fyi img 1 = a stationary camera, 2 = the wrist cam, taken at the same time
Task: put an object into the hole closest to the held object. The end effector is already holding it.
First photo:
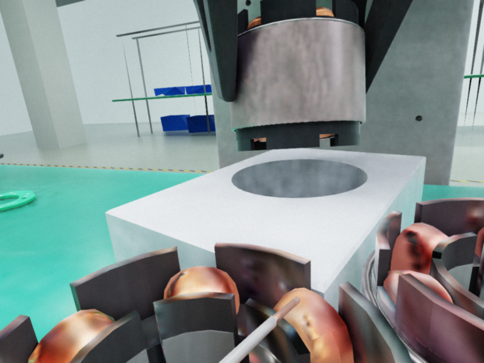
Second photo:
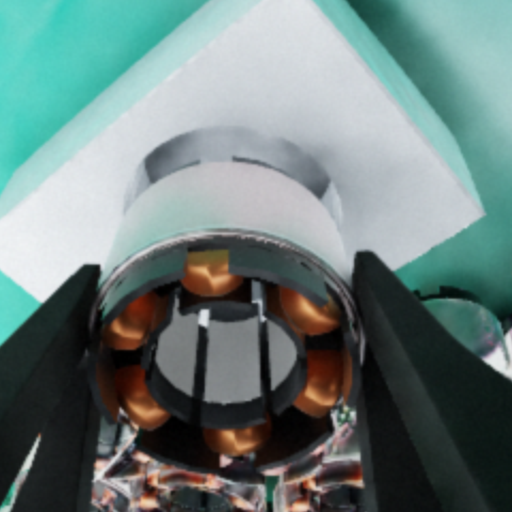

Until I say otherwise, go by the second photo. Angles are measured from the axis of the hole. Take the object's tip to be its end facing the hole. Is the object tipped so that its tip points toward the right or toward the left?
Its tip points toward the left.
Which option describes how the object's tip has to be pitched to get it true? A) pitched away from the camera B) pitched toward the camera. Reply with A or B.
B
